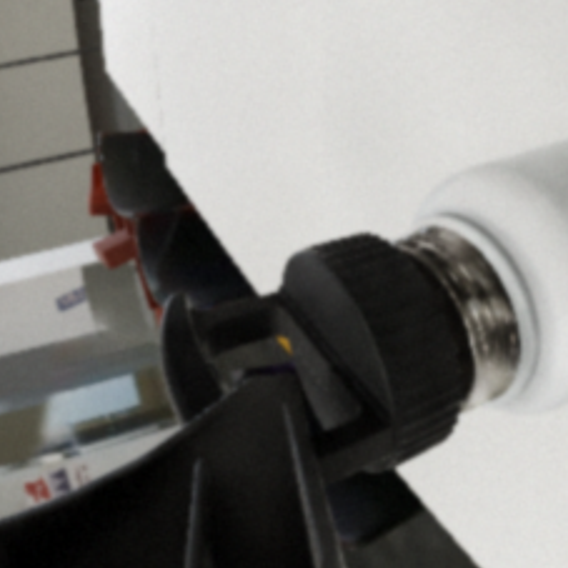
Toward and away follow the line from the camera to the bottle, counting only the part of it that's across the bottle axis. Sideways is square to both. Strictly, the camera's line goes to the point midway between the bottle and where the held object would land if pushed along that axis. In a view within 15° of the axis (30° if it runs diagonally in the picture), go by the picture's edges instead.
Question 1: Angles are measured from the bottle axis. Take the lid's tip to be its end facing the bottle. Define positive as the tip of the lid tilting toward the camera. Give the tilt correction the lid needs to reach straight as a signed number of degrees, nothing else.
-2.1
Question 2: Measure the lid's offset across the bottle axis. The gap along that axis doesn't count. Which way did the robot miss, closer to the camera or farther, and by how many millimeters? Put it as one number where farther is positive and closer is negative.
-4.7 mm
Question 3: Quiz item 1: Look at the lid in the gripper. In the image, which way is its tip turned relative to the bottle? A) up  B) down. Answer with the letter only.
B
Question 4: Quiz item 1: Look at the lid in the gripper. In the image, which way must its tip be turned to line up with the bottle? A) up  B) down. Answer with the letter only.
A
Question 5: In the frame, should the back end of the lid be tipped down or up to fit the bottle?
down
